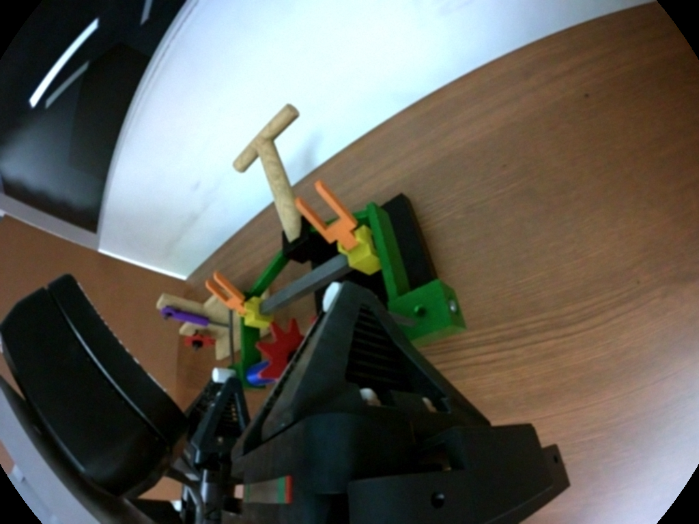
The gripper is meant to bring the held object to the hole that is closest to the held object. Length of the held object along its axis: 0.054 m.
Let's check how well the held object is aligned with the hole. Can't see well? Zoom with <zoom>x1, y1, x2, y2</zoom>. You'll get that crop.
<zoom>360, 270, 460, 370</zoom>
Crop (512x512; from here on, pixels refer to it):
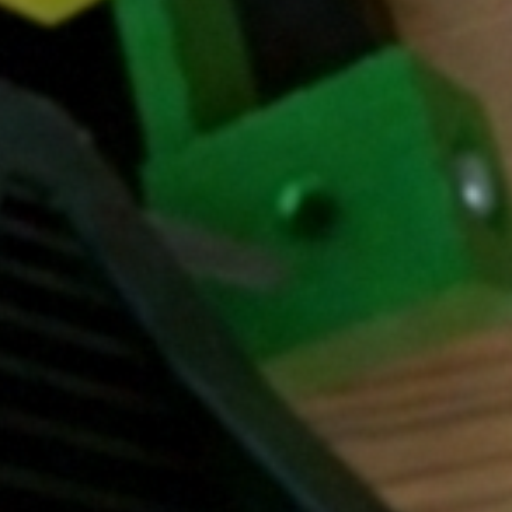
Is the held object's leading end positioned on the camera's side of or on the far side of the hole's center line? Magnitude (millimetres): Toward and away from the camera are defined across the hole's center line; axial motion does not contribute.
camera's side, 2 mm
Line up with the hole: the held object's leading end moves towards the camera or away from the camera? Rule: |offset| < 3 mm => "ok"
ok
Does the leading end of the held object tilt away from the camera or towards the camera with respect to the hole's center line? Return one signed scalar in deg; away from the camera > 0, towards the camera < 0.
-20
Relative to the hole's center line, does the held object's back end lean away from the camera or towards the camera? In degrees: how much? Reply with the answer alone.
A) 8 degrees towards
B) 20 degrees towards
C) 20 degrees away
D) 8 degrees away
C
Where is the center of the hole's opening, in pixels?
(310, 213)
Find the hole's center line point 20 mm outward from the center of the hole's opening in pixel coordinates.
(224, 181)
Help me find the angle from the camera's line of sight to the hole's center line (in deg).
28 degrees
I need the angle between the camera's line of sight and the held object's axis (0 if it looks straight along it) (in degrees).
48 degrees
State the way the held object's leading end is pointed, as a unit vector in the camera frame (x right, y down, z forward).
[0.84, 0.34, 0.42]
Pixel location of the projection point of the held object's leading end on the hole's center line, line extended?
(295, 207)
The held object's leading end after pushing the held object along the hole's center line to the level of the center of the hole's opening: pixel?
(304, 281)
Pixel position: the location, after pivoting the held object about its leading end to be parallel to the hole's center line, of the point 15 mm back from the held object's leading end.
(222, 259)
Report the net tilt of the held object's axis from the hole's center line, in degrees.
20 degrees
